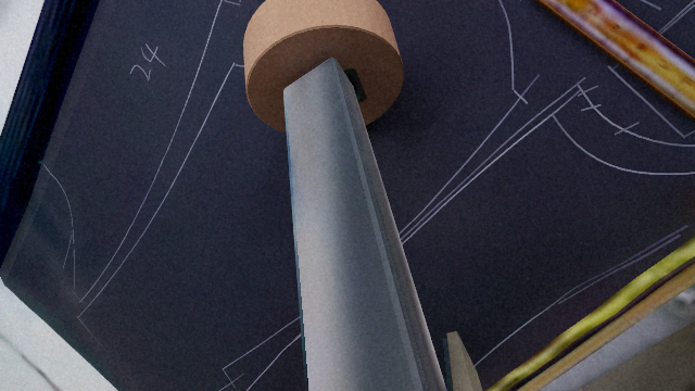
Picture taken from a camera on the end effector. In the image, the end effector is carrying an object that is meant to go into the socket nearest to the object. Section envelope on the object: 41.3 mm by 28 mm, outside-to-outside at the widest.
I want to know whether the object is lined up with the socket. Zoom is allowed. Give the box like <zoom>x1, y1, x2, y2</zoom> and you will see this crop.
<zoom>90, 0, 480, 390</zoom>
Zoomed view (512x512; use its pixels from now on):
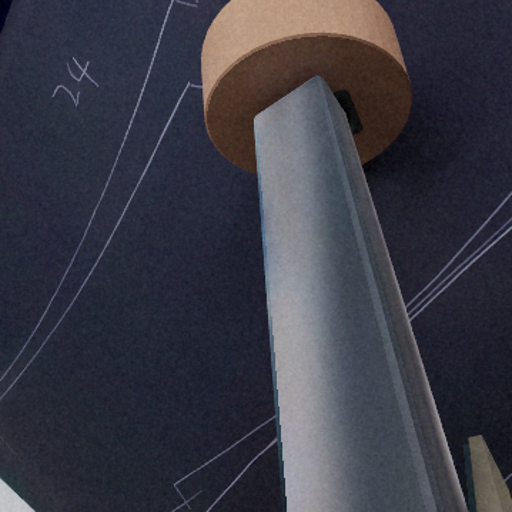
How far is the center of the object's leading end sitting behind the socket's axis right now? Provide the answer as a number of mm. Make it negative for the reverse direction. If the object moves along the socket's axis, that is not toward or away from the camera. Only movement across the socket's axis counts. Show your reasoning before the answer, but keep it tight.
Leading end at (299, 114), socket at (312, 127)
Gap along the axis ≈ 11.7 mm
Pushed straight in, it lands at (296, 96)
Its miss has a component of 32.9 px toward the viewer
Scale that way ≈ 1.25 px/mm
Offset = 32.9 / 1.25 = 26.3 mm
Answer: -26.3
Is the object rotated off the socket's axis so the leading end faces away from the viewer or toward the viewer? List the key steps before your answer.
If it were straight, the object would be seen about 49° from end-on
It's seen about 35° from end-on
Its rear end leans 49 - 35 = 14° toward the viewer, so its leading end points away from the viewer
Answer: away
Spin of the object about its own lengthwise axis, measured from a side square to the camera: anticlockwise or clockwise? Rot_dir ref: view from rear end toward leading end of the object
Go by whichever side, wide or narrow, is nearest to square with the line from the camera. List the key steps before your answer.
Across its leading end, its midline runs from (269, 133) to (332, 94)
Square to the camera, that would run from (262, 121) to (337, 107)
So it's rolled about 25° anticlockwise
Answer: anticlockwise
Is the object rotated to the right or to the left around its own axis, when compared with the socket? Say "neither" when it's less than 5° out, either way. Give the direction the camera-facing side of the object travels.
left
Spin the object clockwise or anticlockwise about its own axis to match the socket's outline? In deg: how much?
8° clockwise
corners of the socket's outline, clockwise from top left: (264, 124), (340, 94), (356, 130), (289, 154)
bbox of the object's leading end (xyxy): [253, 72, 344, 149]
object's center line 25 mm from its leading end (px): (306, 146)
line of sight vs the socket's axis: 52°
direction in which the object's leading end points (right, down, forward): [-0.18, -0.83, 0.53]
